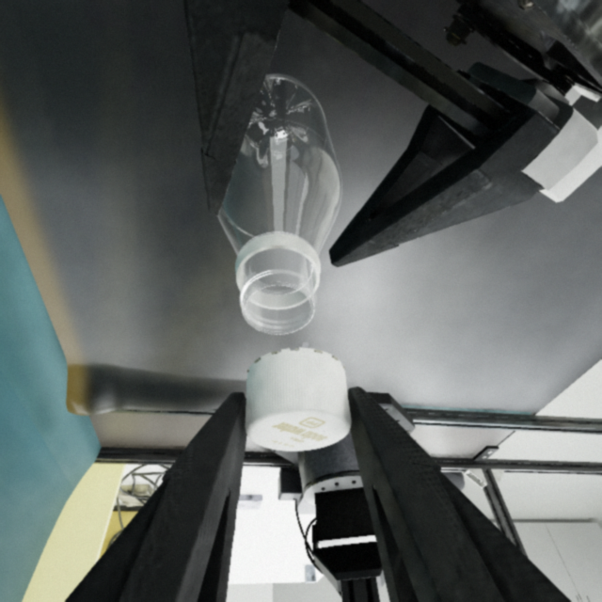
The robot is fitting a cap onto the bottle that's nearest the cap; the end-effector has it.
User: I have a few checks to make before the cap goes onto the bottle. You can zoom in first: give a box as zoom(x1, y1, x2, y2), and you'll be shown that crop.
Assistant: zoom(120, 240, 380, 500)
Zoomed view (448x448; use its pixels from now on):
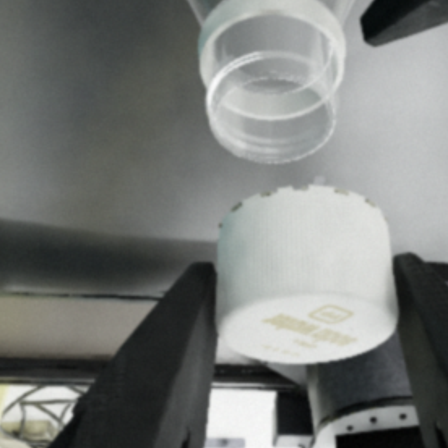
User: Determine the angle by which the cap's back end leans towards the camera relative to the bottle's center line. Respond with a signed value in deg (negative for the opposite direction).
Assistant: -5
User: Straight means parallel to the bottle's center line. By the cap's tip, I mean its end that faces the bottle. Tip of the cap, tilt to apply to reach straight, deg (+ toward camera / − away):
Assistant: -5°
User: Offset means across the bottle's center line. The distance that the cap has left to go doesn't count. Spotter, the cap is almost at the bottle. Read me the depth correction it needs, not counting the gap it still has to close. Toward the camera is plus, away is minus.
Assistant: +9.1 mm
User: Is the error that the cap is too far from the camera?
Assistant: Yes
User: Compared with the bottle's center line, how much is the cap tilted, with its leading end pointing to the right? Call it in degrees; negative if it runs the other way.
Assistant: 0
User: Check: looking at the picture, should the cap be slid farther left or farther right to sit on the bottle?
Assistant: Farther left
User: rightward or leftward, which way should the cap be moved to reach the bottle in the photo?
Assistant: leftward
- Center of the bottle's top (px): (272, 121)
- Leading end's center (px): (303, 232)
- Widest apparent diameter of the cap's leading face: 170 px
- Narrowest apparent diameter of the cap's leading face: 88 px
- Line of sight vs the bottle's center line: 45 degrees
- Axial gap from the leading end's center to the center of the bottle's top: 19.8 mm
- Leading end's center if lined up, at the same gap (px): (273, 202)
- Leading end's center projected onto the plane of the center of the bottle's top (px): (299, 152)
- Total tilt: 5 degrees
